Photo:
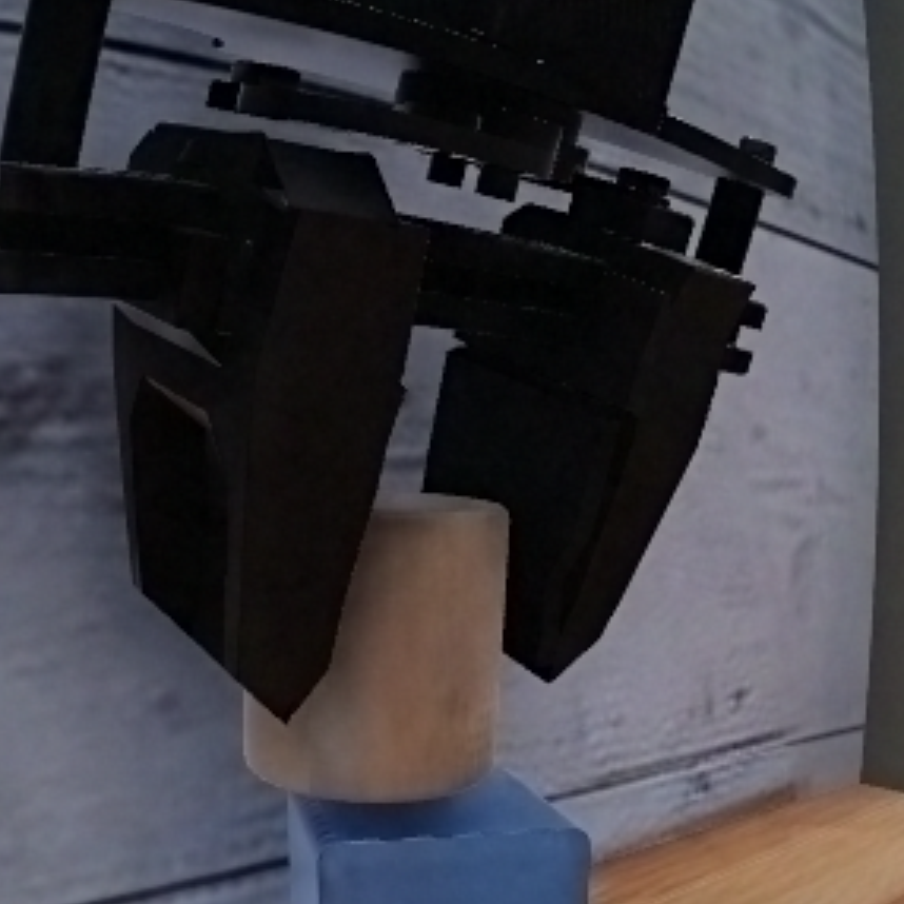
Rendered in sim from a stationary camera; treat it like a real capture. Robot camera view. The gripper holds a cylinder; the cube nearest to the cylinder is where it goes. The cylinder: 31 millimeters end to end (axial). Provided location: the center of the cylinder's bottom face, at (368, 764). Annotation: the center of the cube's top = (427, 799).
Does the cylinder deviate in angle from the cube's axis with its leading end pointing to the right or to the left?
left
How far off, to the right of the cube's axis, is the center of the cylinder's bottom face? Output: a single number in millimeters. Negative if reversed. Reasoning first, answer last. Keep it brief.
Leading end at (368, 764), cube at (427, 799)
Gap along the axis ≈ 4.3 mm
Pushed straight on, it lands at (369, 800)
Its miss has a component of 58.6 px to the left
Scale that way ≈ 8.58 px/mm
Offset = 58.6 / 8.58 = 6.8 mm
So: -6.8
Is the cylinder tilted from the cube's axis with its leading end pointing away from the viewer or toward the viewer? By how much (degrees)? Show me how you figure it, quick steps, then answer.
If it were straight, the cylinder would be seen about 77° from end-on
It's seen about 72° from end-on
Its top leans 77 - 72 = 5° toward the viewer, so its leading end points away from the viewer
So: 5° away
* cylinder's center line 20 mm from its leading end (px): (375, 593)
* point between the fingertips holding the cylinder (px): (364, 646)
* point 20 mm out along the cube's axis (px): (428, 629)
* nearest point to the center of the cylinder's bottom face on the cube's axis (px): (427, 764)
